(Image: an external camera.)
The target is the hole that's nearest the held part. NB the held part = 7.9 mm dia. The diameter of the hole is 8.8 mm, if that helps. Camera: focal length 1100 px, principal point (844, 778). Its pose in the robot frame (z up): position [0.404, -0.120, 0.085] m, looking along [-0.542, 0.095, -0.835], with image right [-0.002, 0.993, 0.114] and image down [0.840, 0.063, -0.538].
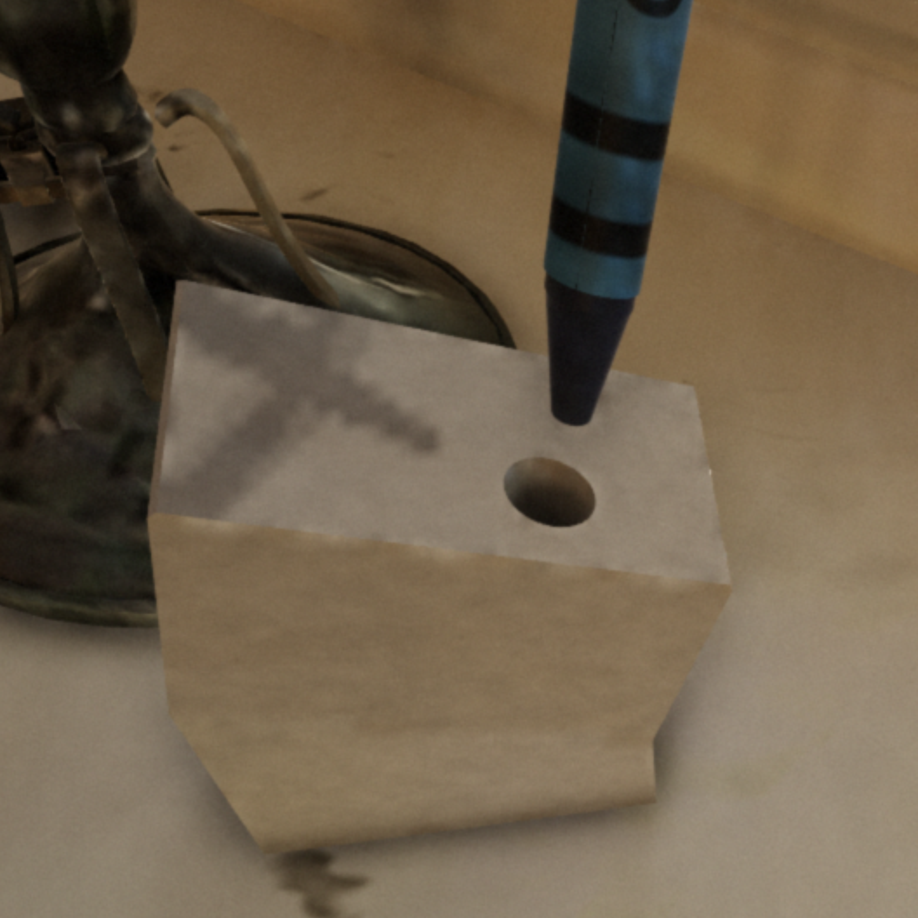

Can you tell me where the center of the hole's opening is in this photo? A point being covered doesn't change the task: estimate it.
(550, 491)
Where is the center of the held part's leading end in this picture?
(570, 419)
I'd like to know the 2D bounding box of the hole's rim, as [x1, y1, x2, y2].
[503, 457, 595, 527]
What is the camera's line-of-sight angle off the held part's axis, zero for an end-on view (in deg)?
65.6°
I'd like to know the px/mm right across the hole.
11.0
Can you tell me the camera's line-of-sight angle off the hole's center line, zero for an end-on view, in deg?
45.5°
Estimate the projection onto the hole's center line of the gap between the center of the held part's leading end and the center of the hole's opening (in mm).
9.6 mm
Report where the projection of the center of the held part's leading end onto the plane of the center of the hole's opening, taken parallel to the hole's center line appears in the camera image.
(548, 494)
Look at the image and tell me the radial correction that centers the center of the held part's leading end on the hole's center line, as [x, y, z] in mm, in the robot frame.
[-0.4, 0.1, 0.0]
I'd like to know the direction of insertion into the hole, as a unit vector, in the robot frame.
[0.00, -0.30, -0.95]
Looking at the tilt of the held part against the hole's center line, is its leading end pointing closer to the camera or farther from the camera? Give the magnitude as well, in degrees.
Closer, 16.3°
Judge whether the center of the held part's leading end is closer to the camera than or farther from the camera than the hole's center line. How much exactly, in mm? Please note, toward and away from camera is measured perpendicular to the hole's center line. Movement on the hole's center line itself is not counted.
Closer, 0.4 mm
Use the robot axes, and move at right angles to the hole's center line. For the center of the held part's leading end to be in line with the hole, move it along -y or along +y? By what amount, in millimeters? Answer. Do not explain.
+y, 0.1 mm
